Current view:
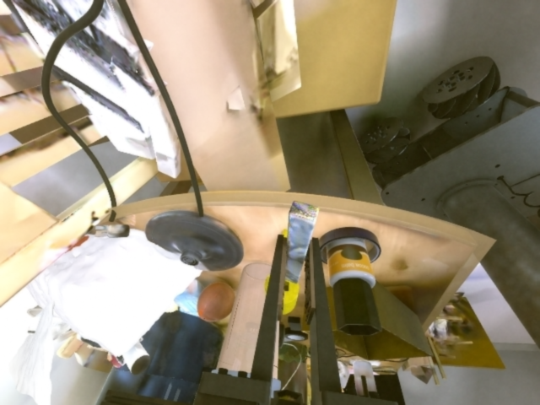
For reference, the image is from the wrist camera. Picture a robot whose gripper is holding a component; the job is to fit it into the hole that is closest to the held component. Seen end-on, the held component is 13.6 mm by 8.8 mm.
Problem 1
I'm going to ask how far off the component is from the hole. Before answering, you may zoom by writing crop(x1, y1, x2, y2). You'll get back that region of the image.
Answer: crop(230, 220, 330, 320)
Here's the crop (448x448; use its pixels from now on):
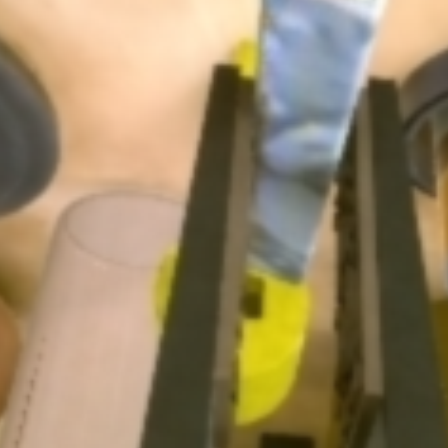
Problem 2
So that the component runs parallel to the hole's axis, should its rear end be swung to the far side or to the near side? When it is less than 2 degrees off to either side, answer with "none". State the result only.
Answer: far side
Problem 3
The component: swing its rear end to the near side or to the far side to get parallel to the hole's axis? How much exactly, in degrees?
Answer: 10 degrees to the far side
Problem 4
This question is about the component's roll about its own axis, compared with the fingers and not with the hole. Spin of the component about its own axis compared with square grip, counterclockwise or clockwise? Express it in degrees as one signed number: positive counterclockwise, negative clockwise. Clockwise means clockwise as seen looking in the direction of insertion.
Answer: -15
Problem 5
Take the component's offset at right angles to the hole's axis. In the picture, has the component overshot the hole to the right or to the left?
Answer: It has overshot to the right.
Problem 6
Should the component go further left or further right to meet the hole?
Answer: left
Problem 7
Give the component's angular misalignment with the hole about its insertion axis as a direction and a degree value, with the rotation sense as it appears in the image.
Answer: clockwise 15 deg
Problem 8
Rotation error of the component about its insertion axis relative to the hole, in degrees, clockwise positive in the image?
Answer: +15
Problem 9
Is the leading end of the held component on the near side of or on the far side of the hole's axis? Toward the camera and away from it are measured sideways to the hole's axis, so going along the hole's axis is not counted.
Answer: near side
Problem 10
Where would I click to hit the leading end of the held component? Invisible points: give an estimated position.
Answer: (276, 257)
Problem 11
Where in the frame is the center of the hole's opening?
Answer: (231, 294)
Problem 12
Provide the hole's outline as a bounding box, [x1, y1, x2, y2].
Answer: [197, 269, 265, 320]
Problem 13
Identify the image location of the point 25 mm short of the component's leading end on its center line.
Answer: (283, 220)
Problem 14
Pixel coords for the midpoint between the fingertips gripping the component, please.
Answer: (297, 128)
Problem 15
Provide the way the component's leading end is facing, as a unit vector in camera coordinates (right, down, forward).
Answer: [0.04, 0.58, 0.81]
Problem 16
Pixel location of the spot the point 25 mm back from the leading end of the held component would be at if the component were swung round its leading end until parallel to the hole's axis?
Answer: (285, 198)
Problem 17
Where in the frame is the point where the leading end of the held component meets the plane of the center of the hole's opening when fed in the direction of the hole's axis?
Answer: (268, 314)
